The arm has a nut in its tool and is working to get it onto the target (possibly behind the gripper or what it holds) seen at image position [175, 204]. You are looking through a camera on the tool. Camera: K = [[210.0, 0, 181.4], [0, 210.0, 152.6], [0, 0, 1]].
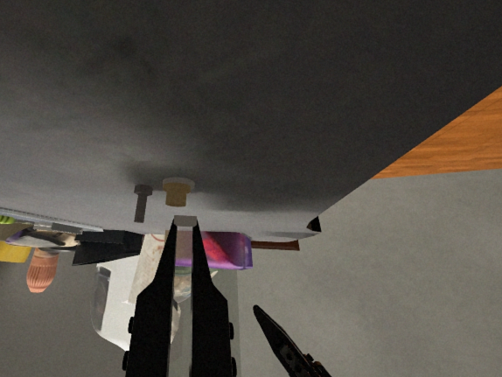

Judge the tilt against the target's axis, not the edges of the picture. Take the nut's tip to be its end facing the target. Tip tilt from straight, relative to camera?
8° toward the camera.
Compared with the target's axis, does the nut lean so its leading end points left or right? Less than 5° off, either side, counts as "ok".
ok
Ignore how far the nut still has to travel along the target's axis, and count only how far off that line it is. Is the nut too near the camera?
No
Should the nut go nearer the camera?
Yes
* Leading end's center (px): (185, 215)
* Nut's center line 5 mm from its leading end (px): (185, 226)
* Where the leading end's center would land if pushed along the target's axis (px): (185, 208)
